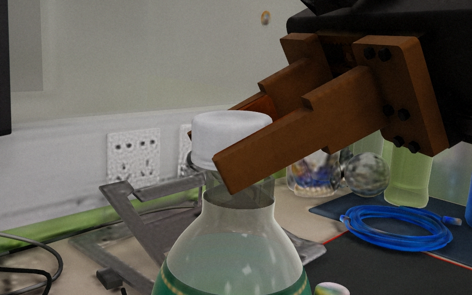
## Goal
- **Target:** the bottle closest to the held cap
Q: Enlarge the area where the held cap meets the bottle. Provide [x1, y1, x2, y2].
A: [150, 70, 300, 220]
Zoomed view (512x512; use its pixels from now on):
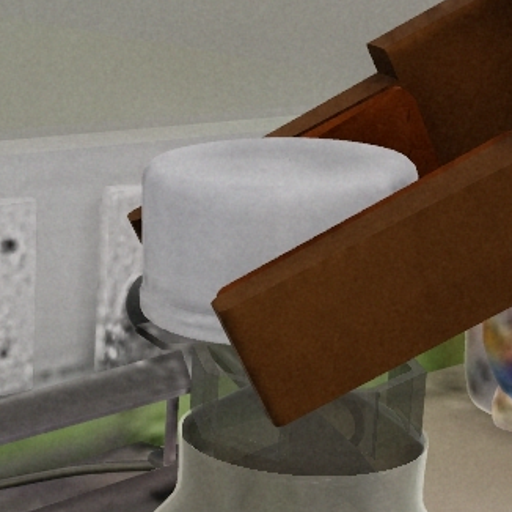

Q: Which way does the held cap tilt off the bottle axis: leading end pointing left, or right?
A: Right

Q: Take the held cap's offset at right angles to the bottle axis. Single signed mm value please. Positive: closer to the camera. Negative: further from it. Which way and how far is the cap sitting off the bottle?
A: -4.9

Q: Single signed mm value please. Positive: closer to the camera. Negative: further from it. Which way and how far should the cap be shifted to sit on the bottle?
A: 4.9

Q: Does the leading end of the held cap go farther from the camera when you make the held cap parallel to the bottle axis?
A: No

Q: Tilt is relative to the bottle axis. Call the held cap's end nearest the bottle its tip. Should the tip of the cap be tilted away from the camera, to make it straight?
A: No

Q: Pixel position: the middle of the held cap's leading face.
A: (281, 305)

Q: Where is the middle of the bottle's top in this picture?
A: (308, 358)

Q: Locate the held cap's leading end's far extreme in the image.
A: (284, 268)

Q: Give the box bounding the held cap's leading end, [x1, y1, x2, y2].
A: [140, 268, 422, 349]

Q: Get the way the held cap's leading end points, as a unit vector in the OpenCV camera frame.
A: [0.01, 0.97, 0.26]

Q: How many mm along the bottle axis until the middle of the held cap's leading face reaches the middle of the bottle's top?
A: 4.2 mm

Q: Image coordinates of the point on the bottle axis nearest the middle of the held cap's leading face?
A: (310, 319)

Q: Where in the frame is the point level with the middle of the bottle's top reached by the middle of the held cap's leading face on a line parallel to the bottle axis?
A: (278, 343)
